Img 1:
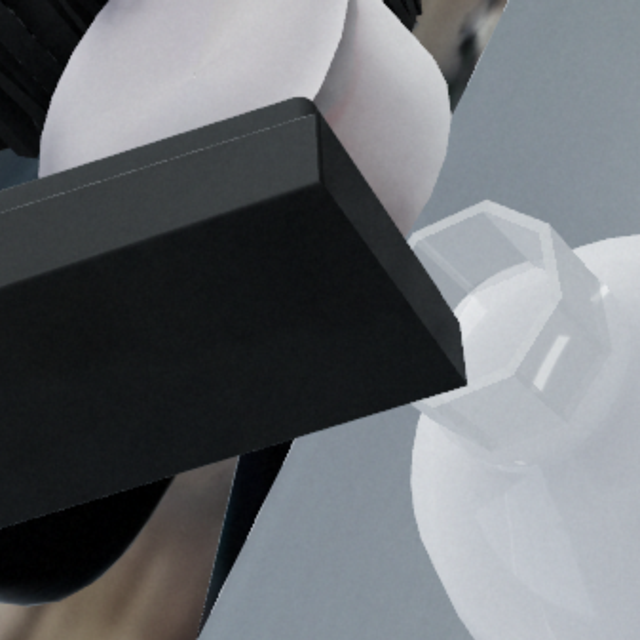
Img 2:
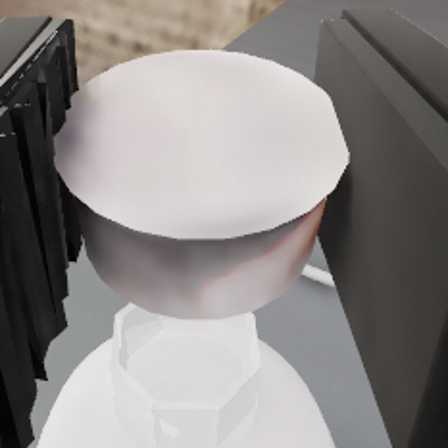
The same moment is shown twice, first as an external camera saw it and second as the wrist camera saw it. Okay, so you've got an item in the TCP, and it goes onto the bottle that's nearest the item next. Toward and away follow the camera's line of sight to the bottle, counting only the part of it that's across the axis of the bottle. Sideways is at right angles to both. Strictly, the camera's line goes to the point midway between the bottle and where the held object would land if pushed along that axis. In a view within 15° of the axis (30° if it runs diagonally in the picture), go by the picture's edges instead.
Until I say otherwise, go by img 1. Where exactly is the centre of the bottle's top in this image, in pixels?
(460,300)

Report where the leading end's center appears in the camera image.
(312,173)

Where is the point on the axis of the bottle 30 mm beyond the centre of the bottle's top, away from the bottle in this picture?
(297,150)

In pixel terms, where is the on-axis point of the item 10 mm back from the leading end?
(239,113)

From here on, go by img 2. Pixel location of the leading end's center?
(197,220)

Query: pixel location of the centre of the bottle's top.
(184,339)

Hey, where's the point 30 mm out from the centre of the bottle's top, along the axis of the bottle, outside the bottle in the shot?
(184,213)

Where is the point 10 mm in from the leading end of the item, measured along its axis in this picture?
(197,167)

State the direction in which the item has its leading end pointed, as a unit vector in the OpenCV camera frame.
[0.04, 0.73, 0.68]

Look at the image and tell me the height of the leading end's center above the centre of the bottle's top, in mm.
28.3

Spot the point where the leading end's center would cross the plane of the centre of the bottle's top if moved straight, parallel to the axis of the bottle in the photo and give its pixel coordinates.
(195,337)

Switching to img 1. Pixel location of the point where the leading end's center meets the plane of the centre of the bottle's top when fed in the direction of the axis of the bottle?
(465,312)

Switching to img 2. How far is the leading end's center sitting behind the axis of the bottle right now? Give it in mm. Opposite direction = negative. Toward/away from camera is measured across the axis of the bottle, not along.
0.4

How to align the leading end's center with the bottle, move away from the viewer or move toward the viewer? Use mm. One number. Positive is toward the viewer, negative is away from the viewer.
0.4

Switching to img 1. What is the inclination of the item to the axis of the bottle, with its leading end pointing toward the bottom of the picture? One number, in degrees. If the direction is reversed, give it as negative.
-2
